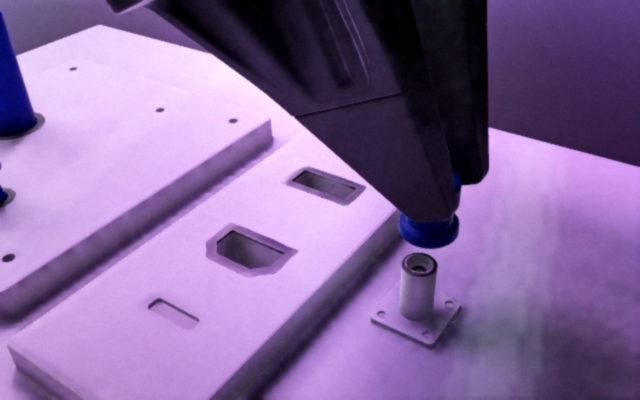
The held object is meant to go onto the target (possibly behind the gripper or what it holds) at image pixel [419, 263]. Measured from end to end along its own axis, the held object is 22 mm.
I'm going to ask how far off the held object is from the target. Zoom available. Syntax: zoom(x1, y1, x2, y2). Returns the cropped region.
zoom(380, 200, 490, 310)
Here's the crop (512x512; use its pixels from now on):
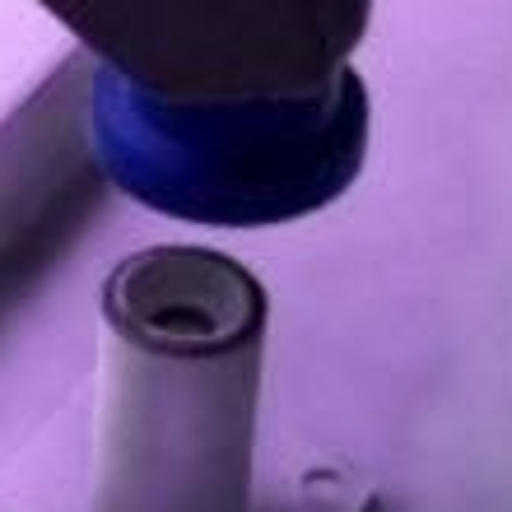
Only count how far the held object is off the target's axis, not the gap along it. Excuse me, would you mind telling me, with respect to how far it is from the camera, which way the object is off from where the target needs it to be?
Too far from the camera
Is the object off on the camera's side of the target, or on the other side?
the other side
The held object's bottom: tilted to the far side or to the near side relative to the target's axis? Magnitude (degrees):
2° to the far side
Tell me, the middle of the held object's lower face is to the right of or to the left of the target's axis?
Right
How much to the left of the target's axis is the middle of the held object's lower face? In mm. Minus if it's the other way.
-1.5
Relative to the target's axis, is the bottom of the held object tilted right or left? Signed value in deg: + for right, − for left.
0
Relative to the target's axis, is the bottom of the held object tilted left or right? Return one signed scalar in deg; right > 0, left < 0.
0
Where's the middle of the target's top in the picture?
(184,294)
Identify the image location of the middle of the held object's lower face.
(225,144)
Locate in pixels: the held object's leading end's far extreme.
(231,59)
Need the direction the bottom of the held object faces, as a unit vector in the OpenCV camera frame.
[0.04, 0.80, 0.59]
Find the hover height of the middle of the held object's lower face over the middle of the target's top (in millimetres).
2.8
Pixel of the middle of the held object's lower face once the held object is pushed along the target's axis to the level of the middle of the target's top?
(221,186)
